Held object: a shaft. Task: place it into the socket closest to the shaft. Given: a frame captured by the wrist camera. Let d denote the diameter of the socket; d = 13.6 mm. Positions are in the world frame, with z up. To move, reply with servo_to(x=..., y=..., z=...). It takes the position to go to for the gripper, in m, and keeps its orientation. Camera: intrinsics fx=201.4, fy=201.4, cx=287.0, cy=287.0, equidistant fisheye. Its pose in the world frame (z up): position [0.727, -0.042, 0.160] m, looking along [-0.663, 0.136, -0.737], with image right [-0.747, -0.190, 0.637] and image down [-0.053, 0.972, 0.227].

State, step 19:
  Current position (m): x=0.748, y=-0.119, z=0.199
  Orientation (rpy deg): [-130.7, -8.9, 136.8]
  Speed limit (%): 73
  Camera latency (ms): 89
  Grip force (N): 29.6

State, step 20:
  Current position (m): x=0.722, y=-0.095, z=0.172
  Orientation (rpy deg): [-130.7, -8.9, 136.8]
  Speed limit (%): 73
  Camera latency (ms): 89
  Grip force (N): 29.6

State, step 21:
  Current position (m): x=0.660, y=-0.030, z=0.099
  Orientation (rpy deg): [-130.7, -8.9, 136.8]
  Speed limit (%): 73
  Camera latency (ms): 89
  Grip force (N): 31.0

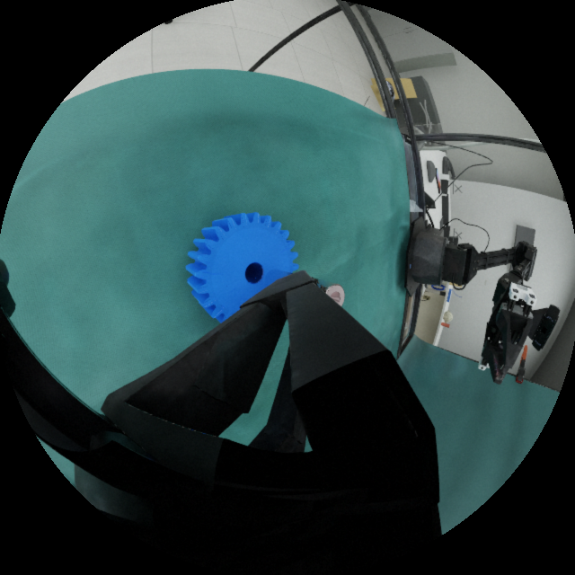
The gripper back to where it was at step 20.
servo_to(x=0.722, y=-0.095, z=0.172)
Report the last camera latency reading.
89 ms
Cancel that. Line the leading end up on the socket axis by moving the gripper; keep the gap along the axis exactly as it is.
servo_to(x=0.660, y=-0.030, z=0.099)
